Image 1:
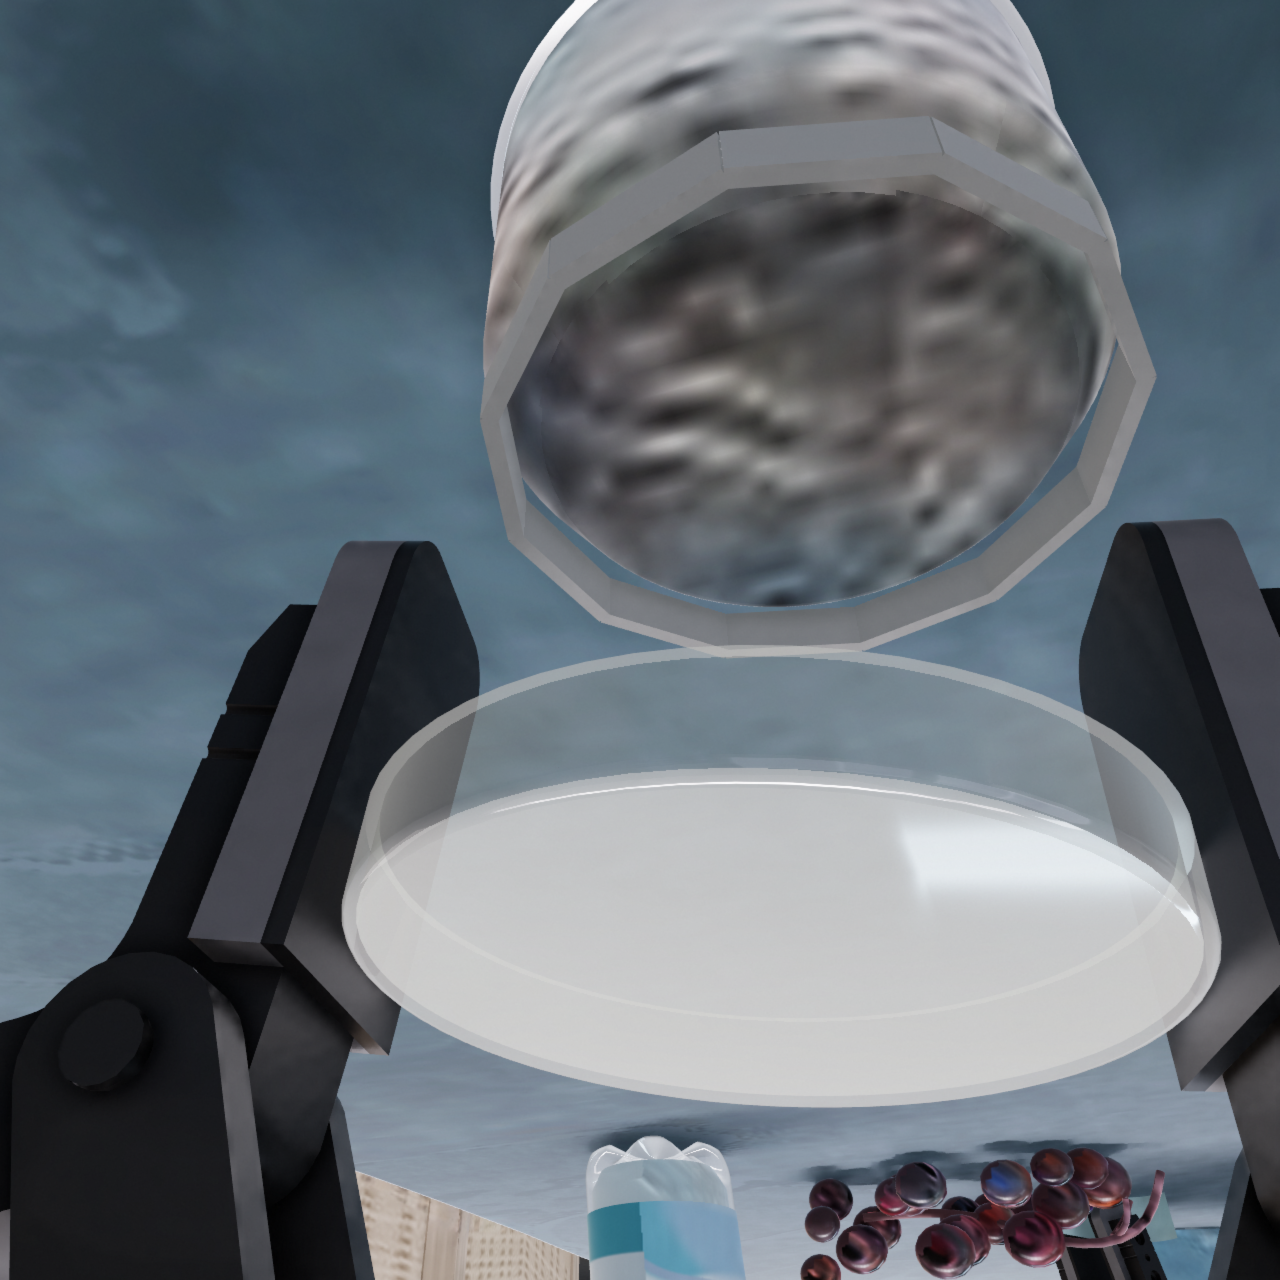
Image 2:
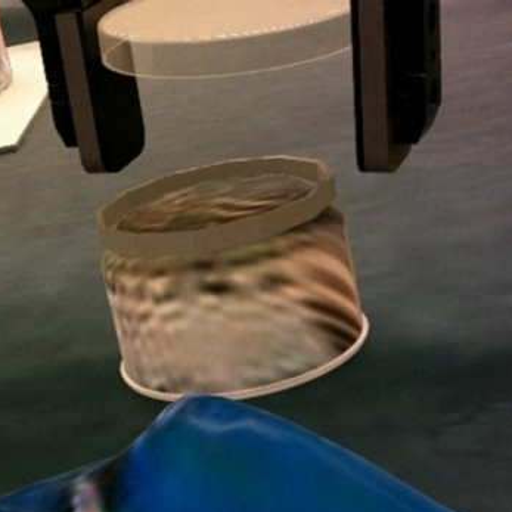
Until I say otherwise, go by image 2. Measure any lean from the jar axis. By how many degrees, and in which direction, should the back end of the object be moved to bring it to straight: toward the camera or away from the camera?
3°, away from the camera
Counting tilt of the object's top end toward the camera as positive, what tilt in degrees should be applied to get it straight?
-3°
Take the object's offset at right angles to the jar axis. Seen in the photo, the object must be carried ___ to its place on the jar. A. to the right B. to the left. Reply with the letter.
B
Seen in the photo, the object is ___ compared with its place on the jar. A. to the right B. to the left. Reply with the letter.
A
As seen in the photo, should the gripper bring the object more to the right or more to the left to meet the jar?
It should bring it more to the left.
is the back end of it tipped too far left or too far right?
right
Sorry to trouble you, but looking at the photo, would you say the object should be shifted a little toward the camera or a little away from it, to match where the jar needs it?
toward
